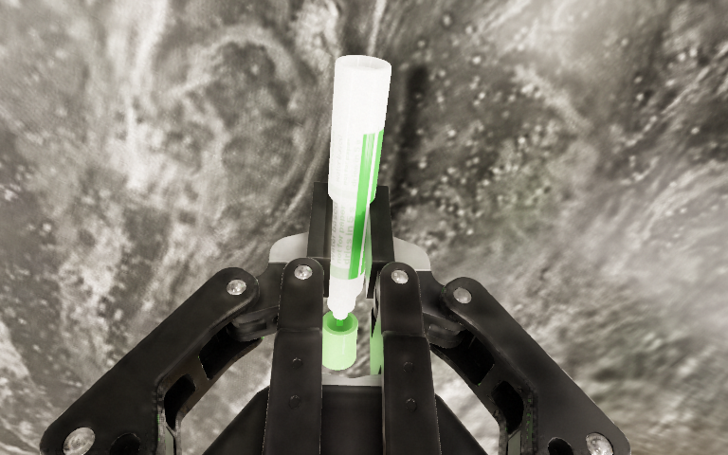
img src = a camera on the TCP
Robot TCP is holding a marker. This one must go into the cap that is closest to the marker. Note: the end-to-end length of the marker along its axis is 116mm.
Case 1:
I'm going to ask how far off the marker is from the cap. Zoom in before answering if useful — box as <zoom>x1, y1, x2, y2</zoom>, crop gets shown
<zoom>280, 240, 380, 340</zoom>
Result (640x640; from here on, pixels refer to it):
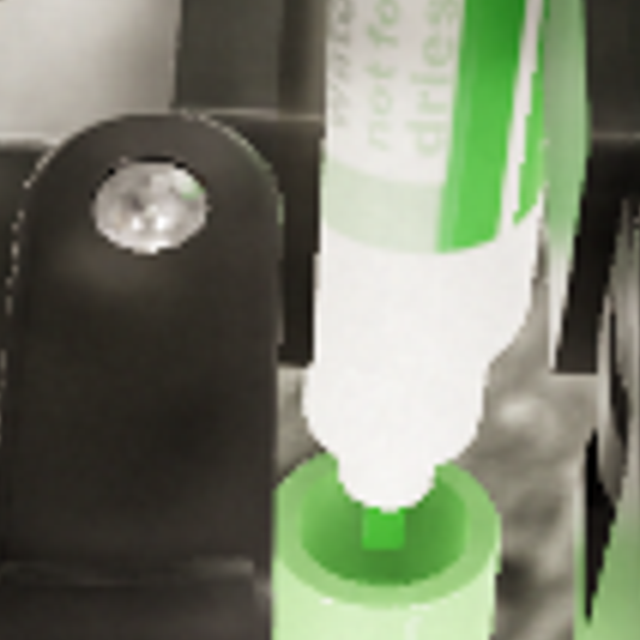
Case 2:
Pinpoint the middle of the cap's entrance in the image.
(383,522)
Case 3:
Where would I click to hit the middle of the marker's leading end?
(381,532)
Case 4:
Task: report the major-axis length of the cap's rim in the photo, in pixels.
175
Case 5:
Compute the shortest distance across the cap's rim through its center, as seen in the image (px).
124
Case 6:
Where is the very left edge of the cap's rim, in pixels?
(295,516)
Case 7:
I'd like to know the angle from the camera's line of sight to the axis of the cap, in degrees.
46
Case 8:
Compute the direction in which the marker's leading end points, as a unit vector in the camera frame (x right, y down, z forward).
[-0.10, 0.80, 0.59]
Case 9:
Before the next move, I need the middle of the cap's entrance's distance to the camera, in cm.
20.2 cm
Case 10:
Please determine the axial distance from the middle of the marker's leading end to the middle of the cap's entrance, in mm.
1.5
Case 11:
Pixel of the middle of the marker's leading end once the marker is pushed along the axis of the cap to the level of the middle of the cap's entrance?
(380,547)
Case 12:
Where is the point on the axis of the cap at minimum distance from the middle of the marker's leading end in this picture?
(384,507)
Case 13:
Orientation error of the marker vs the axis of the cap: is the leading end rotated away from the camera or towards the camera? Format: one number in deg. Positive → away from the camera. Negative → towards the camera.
5
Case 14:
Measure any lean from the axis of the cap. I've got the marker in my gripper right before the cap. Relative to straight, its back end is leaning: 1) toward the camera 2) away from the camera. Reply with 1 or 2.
1
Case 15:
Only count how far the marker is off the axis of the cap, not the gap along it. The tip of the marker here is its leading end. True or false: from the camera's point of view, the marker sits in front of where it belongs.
True
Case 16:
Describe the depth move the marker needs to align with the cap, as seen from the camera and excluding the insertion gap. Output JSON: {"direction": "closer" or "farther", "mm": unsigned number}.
{"direction": "farther", "mm": 2.5}
